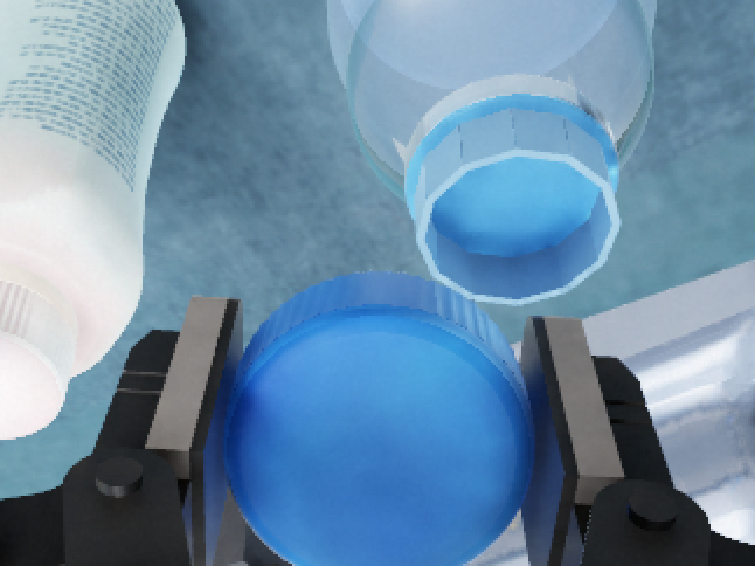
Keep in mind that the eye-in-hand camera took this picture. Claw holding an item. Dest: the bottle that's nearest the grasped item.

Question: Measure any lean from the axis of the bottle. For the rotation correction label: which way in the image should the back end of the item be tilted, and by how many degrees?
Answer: Left, 2°

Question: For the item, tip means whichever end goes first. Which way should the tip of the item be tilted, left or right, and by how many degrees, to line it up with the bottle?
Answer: Right, 2 degrees

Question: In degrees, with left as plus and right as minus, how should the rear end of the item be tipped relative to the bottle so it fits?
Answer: +2°

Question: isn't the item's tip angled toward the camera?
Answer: no

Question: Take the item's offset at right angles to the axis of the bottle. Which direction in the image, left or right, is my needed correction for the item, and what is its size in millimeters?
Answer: Right, 23.1 mm

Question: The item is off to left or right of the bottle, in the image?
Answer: Left

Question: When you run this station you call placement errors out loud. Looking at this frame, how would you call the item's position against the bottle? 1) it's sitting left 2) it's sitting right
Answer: 1

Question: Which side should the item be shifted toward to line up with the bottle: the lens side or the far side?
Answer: the far side

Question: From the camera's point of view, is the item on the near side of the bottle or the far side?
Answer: The near side.

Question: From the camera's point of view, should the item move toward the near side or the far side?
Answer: Toward the far side.
